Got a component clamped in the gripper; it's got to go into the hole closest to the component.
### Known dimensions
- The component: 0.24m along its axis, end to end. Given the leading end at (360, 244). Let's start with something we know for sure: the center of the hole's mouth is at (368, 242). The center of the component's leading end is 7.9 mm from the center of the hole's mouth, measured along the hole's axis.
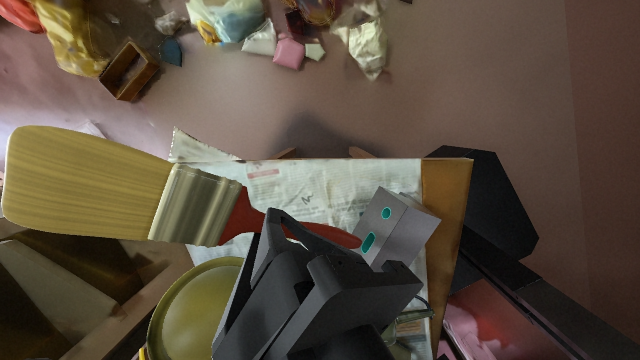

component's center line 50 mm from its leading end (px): (325, 236)
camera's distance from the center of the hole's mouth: 22.8 cm
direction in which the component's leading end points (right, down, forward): [0.81, 0.32, 0.50]
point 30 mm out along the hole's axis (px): (346, 237)
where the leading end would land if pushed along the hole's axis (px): (366, 245)

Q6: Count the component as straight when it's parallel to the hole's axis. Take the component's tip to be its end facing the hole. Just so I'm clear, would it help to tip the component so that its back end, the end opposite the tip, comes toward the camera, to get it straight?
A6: No

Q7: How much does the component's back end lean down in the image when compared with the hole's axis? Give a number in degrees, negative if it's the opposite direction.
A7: 2

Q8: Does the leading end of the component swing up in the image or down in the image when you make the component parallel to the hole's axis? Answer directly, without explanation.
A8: down
